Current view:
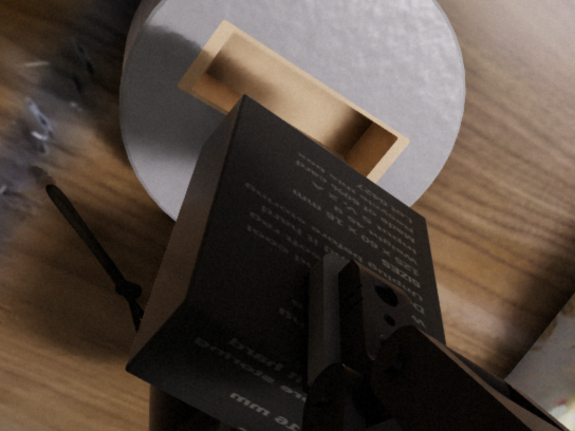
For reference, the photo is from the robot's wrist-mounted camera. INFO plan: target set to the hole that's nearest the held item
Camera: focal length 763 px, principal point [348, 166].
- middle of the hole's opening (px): [300, 115]
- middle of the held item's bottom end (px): [317, 183]
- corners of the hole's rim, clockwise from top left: [233, 30], [398, 137], [357, 187], [191, 89]
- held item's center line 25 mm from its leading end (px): [314, 229]
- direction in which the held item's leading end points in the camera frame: [0.00, -0.50, 0.87]
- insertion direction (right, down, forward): [-0.21, -0.49, 0.85]
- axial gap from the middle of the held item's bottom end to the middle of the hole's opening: 36.2 mm
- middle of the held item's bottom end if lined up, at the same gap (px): [318, 166]
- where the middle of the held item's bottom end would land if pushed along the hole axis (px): [299, 130]

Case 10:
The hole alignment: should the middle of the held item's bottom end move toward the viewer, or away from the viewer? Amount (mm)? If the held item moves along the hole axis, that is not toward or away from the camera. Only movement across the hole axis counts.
5.6 mm toward

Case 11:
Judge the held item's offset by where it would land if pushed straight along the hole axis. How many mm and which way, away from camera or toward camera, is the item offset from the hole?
5.6 mm away from the camera.

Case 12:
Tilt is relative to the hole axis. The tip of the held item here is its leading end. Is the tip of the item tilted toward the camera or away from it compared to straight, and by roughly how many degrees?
Away from the camera, 3°

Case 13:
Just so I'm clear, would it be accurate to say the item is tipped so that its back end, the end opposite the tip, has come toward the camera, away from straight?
Yes

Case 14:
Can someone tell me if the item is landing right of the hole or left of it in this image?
It's landing left of it.

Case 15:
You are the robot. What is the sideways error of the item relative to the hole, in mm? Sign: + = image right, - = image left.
-2.0 mm

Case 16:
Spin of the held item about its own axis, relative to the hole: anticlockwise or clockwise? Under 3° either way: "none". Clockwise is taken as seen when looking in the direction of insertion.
none

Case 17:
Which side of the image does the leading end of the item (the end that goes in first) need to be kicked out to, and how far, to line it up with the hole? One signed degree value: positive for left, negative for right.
11°

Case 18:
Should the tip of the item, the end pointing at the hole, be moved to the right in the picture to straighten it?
No
